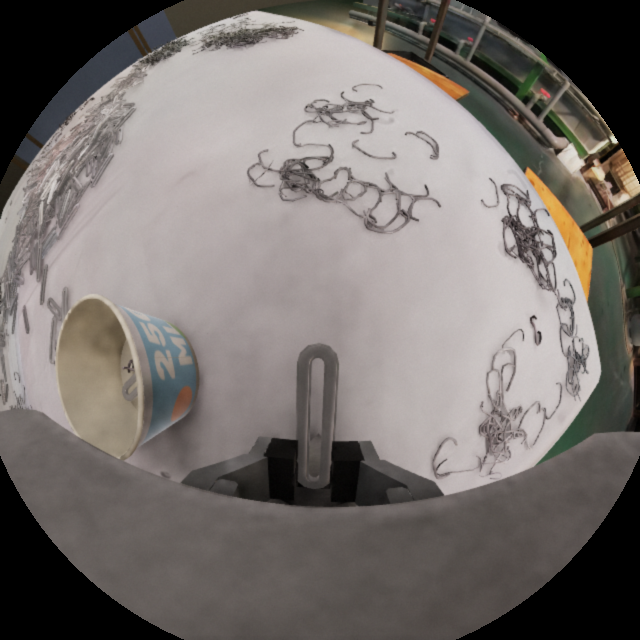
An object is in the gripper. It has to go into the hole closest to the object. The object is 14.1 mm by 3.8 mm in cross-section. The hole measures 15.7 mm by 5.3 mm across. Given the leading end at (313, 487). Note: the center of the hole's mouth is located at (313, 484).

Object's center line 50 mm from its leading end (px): (317, 372)
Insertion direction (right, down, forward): [-0.04, 0.99, -0.10]
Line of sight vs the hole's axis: 56 degrees
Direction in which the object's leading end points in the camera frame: [-0.04, 1.00, 0.01]
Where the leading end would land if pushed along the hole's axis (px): (313, 488)
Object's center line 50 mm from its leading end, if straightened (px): (318, 369)
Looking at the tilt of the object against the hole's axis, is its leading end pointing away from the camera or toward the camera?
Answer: Away
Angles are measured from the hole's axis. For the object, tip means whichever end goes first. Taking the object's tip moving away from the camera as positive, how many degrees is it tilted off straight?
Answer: 6°
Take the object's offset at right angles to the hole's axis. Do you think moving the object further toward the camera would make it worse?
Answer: Yes
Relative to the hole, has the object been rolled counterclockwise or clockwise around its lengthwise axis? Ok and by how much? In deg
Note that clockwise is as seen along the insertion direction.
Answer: 0 degrees
